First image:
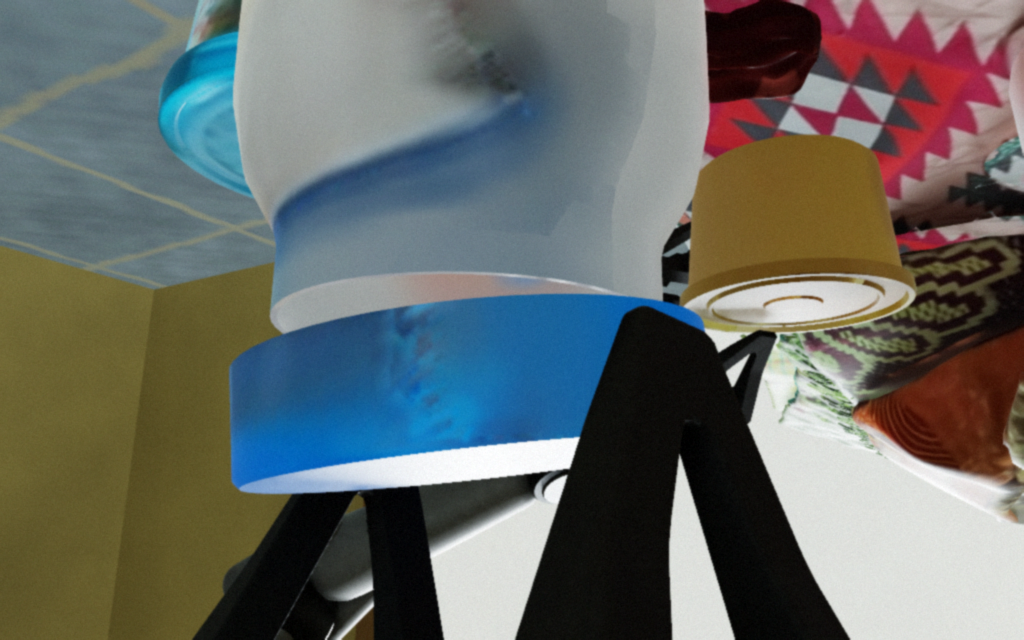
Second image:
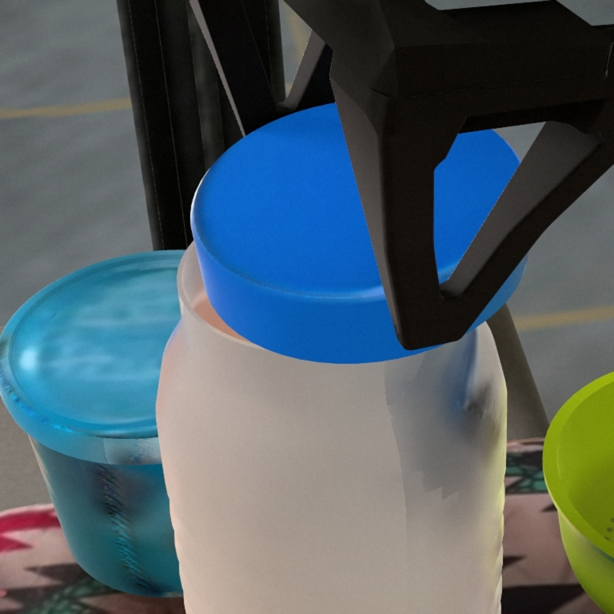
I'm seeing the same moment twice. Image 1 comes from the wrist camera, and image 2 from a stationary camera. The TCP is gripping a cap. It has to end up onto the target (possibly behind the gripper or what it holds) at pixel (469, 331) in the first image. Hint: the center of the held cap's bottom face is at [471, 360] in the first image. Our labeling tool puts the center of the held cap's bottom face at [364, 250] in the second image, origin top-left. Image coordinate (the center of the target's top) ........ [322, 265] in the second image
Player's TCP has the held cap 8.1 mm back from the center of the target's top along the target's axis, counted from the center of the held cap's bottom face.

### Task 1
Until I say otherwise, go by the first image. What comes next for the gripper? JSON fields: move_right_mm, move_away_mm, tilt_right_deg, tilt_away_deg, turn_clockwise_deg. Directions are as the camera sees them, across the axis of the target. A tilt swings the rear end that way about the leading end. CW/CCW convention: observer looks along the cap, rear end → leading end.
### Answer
{"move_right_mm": -0.6, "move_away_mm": 12.1, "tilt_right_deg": -7, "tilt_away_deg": 0, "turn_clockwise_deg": 0}
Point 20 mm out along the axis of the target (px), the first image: [466, 438]
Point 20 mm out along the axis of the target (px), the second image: [318, 195]
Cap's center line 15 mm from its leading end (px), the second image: [357, 200]
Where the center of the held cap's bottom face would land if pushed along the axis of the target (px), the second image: [365, 278]
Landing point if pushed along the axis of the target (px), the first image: [472, 314]
